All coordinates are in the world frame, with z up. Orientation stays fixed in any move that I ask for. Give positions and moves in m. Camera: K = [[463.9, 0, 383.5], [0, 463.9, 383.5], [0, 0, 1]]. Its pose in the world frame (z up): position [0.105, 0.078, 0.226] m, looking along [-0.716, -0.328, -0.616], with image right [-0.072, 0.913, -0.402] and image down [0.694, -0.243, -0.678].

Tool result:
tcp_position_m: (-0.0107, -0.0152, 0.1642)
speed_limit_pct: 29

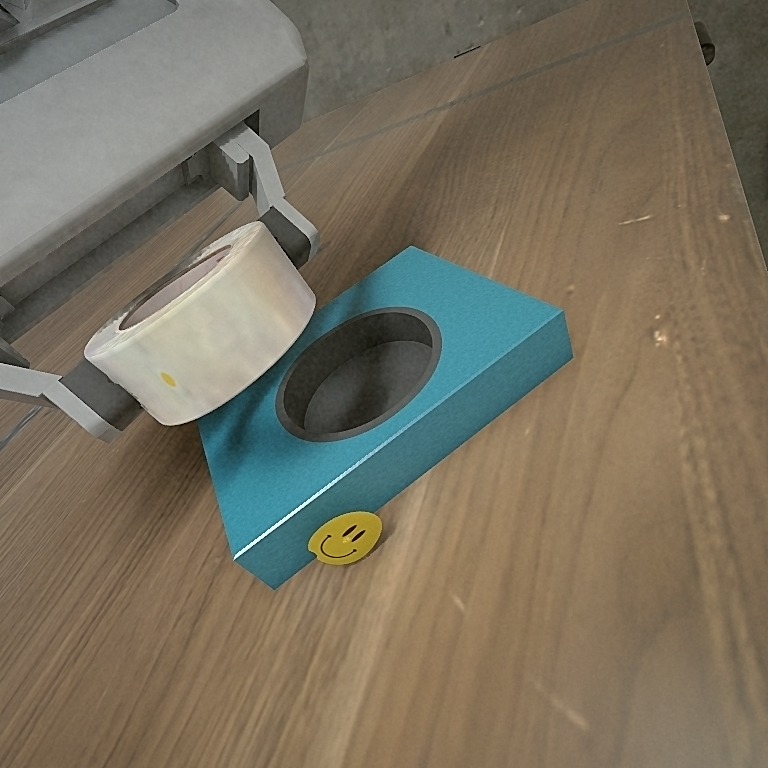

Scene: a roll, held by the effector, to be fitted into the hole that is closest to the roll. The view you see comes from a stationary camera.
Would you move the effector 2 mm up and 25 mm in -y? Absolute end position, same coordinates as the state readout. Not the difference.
(-0.0107, -0.0402, 0.1662)
